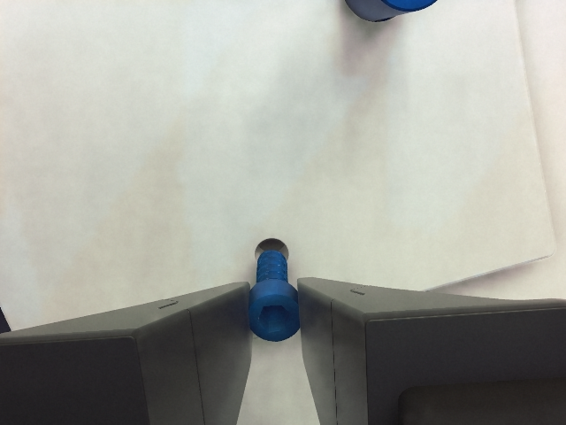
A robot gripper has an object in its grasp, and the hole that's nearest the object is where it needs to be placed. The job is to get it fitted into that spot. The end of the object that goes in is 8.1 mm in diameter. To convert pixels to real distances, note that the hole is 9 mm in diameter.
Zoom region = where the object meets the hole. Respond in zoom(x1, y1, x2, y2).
zoom(200, 200, 330, 330)
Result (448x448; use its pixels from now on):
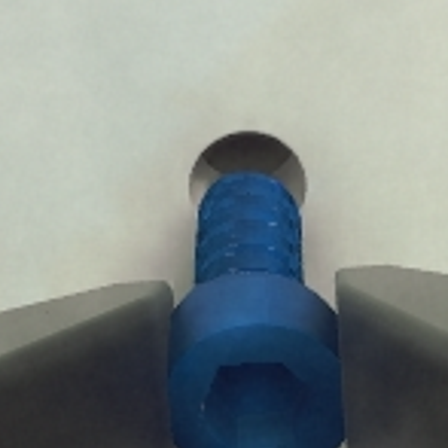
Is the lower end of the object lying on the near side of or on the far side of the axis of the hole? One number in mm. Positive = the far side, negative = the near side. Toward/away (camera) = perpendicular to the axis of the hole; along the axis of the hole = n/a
1.6
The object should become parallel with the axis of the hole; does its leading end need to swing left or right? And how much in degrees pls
1 degree right
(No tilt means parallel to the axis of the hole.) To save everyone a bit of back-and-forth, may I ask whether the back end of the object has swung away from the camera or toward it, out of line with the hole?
Away
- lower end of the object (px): [249, 216]
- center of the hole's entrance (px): [247, 187]
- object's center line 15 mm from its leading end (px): [253, 311]
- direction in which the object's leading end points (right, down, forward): [-0.04, -0.37, 0.93]
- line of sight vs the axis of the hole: 21 degrees
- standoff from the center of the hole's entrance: 2.1 mm
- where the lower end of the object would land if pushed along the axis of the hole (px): [249, 206]
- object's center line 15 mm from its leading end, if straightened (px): [251, 294]
